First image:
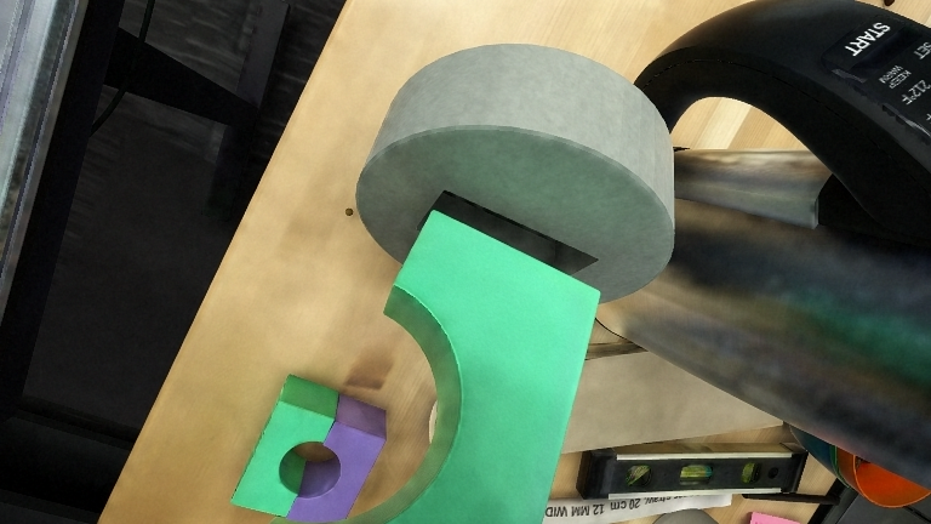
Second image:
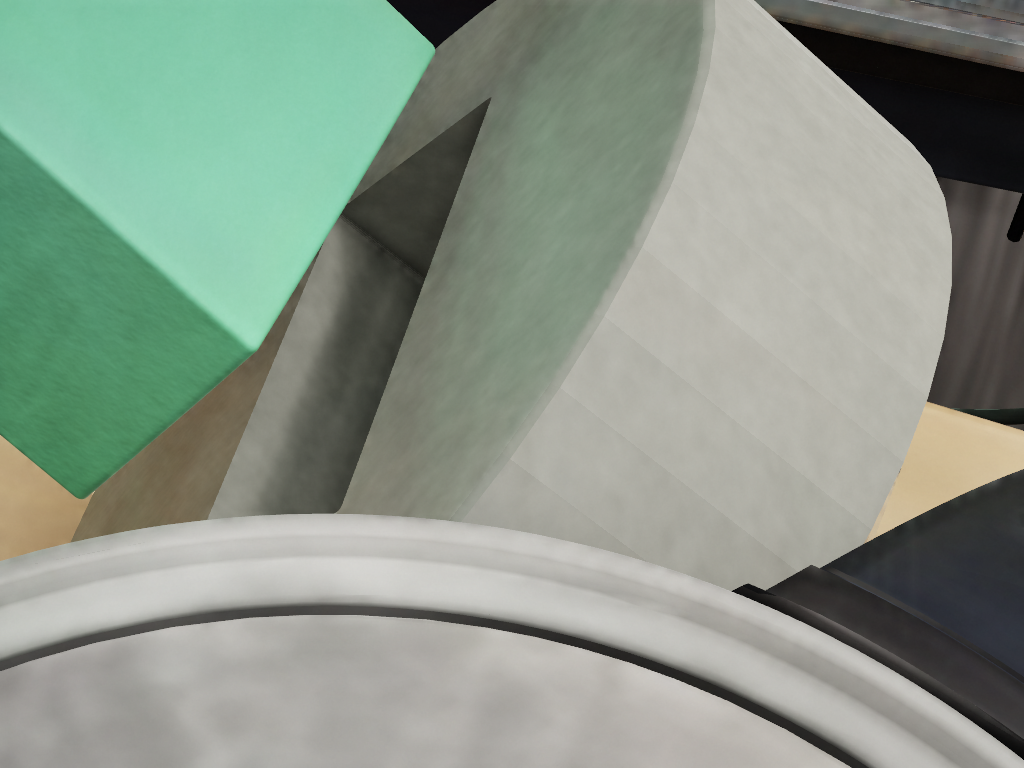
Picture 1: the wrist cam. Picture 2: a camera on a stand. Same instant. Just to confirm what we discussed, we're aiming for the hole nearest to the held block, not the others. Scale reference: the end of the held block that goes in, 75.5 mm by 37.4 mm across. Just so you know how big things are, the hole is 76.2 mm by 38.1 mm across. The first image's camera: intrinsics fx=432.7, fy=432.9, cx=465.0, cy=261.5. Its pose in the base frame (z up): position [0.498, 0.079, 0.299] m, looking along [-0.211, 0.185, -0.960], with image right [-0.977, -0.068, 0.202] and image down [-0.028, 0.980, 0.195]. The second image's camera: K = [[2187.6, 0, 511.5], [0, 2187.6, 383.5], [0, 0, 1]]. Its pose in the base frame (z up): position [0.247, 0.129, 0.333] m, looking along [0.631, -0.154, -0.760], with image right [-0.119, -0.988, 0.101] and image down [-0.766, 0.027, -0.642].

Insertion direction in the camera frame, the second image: [0.74, 0.57, 0.37]
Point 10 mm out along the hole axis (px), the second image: (279, 299)
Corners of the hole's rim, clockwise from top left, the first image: (443, 188), (599, 259), (551, 286), (415, 229)
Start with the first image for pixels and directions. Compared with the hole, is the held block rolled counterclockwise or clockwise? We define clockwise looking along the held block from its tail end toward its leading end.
Counterclockwise
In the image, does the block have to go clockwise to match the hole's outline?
Yes.
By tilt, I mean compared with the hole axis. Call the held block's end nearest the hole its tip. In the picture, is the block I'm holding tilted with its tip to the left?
No
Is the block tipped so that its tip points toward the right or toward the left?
Its tip points toward the right.
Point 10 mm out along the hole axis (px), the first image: (500, 262)
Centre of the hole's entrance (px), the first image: (504, 244)
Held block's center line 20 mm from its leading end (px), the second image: (157, 159)
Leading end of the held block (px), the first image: (502, 267)
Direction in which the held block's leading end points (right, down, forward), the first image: [0.36, -0.81, 0.47]
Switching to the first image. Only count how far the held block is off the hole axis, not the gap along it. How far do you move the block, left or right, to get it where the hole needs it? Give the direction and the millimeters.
1 mm left
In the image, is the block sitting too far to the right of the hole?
Yes
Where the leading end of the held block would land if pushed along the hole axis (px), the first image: (508, 239)
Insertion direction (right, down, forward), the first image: [0.22, -0.86, 0.47]
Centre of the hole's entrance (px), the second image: (337, 342)
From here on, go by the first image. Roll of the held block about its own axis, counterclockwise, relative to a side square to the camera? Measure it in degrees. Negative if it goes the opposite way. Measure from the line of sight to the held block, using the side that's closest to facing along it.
-10
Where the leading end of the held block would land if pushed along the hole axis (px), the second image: (358, 326)
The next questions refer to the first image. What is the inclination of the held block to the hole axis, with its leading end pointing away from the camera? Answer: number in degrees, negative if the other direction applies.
+1
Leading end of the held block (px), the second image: (273, 263)
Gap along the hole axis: 14 mm
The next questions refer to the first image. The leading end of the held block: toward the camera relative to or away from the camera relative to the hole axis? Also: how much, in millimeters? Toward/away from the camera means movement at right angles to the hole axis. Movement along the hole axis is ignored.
4 mm toward
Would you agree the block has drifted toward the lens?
Yes
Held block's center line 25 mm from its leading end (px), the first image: (482, 317)
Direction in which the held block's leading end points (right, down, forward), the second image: [0.72, 0.65, 0.25]
